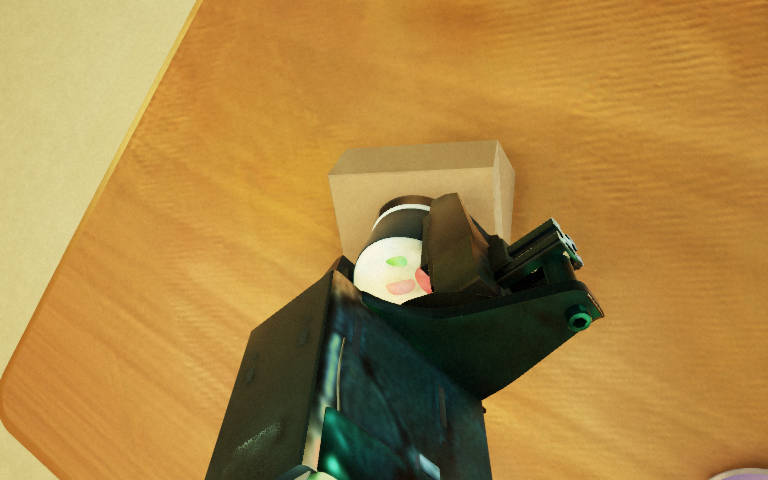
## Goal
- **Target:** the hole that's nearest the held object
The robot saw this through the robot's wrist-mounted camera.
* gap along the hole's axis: 4.3 mm
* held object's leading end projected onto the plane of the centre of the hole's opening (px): (421, 241)
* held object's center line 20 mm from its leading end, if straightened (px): (408, 280)
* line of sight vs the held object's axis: 27°
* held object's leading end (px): (419, 248)
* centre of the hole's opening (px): (422, 241)
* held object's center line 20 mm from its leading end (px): (411, 276)

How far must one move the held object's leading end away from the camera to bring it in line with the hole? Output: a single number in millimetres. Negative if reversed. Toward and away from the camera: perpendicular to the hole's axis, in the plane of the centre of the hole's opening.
-0.2

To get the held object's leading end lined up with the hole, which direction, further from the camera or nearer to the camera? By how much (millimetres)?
0.2 mm nearer
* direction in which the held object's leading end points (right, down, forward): [0.17, -0.42, 0.89]

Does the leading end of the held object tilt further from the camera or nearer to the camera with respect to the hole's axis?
further

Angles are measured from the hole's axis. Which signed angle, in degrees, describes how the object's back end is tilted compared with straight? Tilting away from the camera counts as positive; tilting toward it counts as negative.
-5°
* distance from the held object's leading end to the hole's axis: 0.3 mm
